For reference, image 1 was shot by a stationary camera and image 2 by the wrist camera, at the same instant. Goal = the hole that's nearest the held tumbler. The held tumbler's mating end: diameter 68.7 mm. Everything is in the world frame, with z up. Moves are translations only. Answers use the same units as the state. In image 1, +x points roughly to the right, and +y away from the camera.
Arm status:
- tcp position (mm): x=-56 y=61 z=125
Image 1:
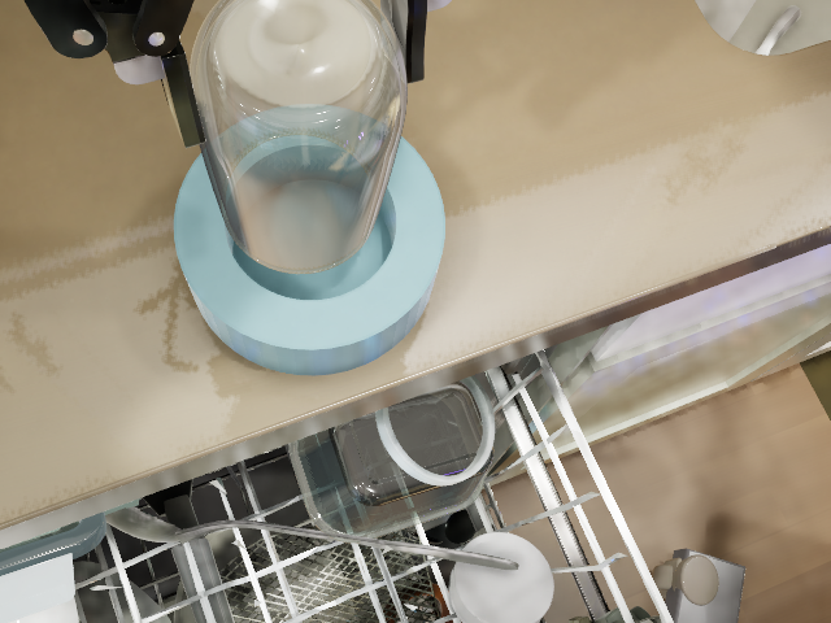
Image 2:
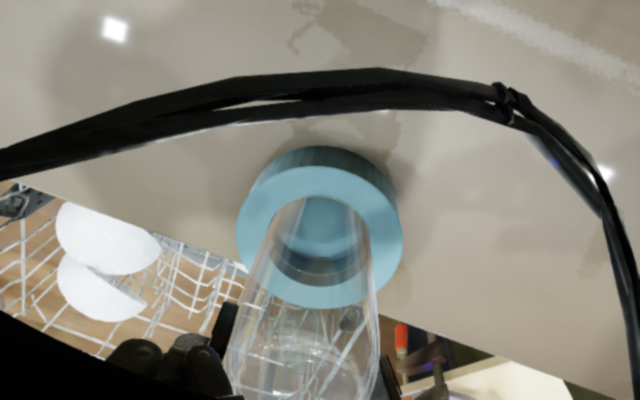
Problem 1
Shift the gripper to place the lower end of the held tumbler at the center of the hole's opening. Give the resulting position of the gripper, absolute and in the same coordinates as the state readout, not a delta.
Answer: x=-52 y=54 z=121
